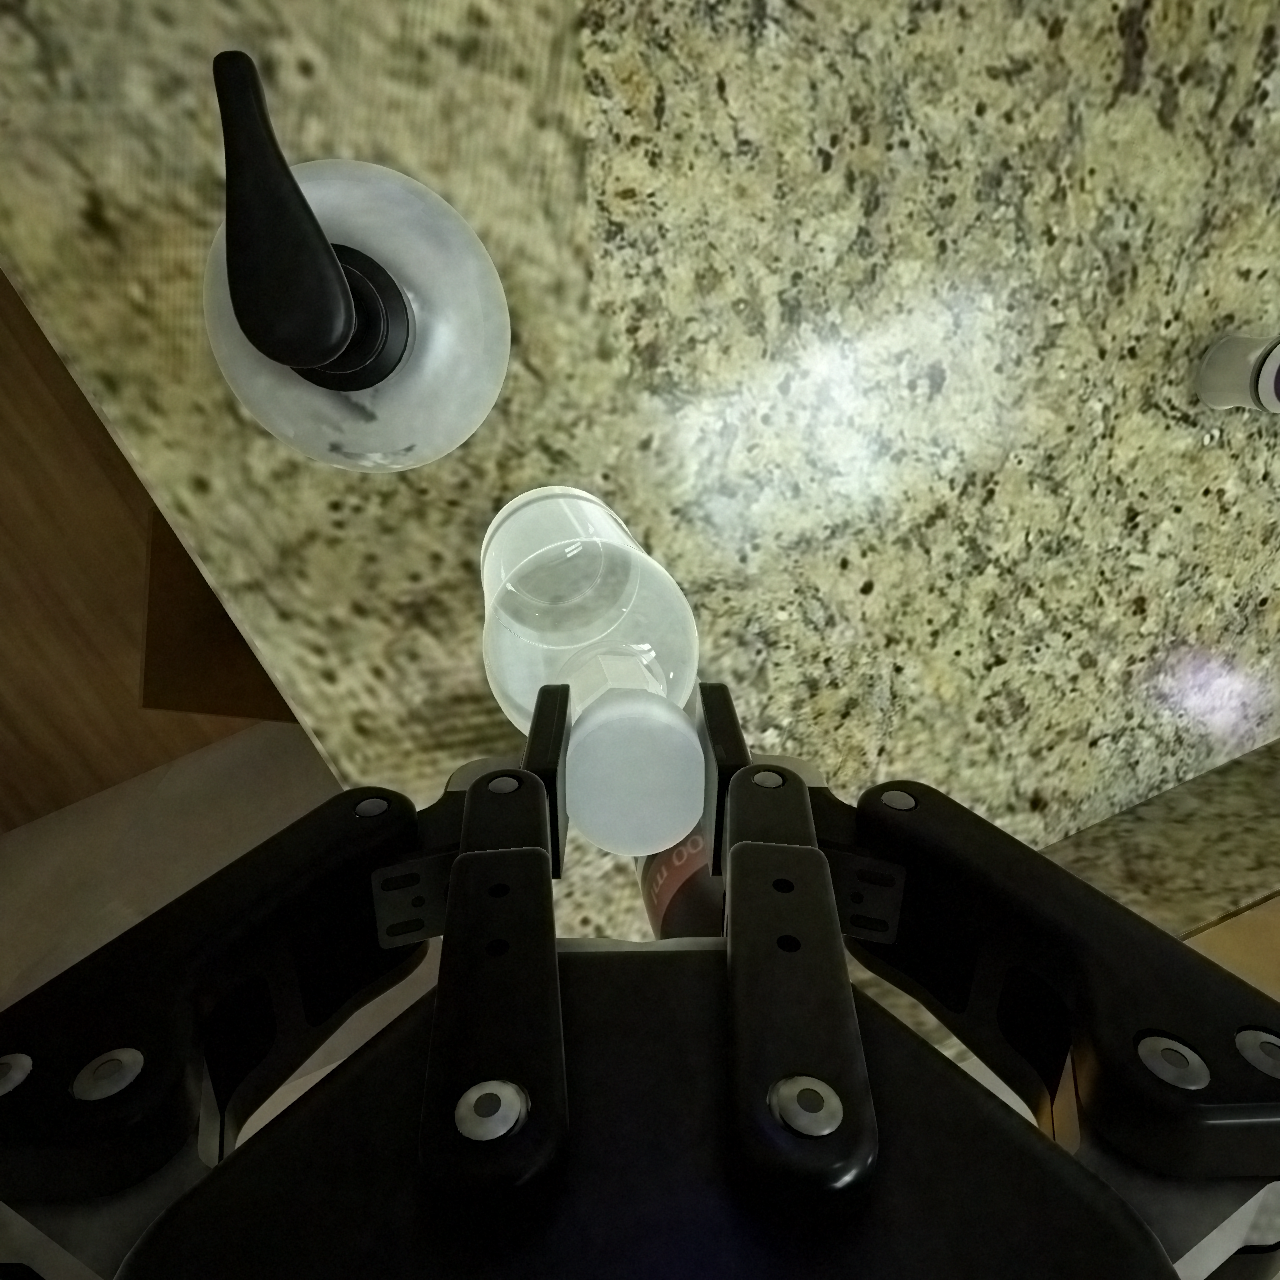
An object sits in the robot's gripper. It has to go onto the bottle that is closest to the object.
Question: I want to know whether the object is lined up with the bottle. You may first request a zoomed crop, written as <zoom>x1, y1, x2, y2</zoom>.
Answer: <zoom>500, 660, 720, 880</zoom>
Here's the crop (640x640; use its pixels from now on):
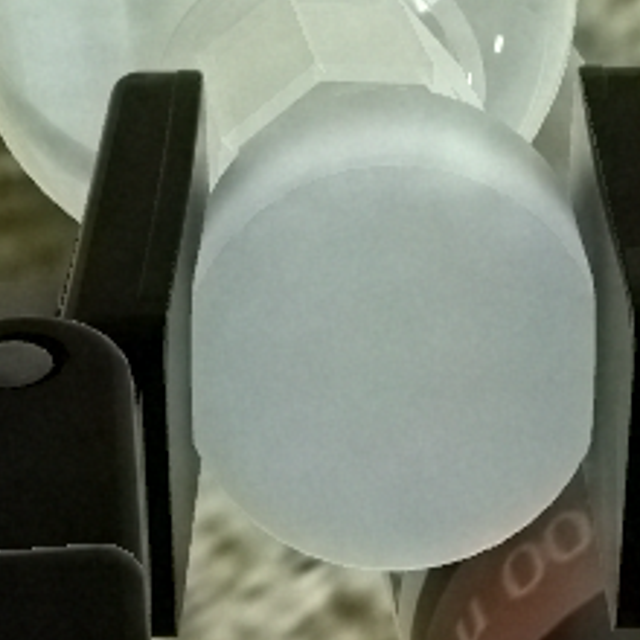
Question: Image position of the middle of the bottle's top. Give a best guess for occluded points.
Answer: [359, 198]
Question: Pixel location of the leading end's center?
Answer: [388, 280]
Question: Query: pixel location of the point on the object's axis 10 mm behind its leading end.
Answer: [391, 328]
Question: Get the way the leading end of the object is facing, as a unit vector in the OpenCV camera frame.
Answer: [-0.03, -0.18, 0.98]
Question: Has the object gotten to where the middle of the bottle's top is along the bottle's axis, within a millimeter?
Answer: no
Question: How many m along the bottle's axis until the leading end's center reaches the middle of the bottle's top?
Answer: 0.0096 m
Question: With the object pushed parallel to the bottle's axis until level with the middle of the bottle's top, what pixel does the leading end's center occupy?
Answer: [364, 220]
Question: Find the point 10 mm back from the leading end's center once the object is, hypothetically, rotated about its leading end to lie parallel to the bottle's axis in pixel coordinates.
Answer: [416, 351]
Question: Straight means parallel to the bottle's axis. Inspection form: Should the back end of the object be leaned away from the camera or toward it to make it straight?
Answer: The back end should be leaned 13° away from the camera.
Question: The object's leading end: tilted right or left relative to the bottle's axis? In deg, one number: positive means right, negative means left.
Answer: 6
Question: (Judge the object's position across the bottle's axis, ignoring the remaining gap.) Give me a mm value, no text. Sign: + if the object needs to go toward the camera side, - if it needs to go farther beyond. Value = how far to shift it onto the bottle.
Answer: 1.9
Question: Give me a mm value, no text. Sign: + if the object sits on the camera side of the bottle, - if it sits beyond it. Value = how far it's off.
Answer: -1.9
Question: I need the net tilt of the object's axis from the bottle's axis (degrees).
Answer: 14
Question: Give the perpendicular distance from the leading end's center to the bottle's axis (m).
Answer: 0.0019
